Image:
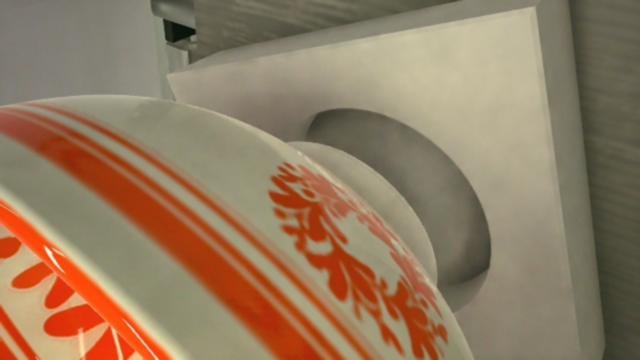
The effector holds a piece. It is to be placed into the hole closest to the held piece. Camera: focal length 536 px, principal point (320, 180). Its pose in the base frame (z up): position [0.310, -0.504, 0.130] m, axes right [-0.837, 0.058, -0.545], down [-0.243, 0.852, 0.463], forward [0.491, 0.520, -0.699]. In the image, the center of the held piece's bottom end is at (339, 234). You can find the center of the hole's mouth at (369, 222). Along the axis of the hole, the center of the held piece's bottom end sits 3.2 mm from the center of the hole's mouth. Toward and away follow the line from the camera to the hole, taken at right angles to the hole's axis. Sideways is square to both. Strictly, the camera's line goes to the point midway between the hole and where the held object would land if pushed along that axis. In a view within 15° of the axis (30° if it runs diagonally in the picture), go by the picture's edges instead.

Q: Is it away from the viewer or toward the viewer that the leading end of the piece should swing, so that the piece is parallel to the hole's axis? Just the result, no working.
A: Away
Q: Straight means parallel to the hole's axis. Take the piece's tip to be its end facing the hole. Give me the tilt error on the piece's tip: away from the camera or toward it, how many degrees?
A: Toward the camera, 6°
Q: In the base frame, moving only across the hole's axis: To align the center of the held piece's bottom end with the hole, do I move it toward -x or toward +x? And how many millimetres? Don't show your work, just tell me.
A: -x, 6 mm
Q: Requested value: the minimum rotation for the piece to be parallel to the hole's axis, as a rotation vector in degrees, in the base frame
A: [5, -3, 0]
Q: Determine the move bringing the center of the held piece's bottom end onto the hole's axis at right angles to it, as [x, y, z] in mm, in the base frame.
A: [-5.9, -3.2, 0.0]
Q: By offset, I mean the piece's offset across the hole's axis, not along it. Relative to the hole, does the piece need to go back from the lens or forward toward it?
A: Forward toward the lens, 6 mm.
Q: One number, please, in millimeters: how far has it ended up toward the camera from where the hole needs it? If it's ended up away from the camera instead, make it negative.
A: -6 mm
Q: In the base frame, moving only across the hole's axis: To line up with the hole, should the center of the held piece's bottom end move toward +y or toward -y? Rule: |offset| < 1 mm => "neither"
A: -y
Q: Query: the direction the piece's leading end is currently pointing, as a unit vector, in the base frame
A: [-0.05, -0.09, -0.99]
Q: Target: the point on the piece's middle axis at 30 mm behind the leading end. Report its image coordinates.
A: (250, 328)
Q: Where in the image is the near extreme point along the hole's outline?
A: (441, 148)
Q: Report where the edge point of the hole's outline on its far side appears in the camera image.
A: (318, 275)
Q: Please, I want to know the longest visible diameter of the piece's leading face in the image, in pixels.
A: 222 px
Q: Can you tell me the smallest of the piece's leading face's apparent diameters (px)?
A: 130 px
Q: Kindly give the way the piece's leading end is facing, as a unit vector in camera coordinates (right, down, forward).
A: [0.58, -0.53, 0.62]
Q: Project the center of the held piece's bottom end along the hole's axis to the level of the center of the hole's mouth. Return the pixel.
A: (347, 226)
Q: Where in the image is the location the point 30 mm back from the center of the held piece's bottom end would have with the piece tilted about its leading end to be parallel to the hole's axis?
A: (255, 321)
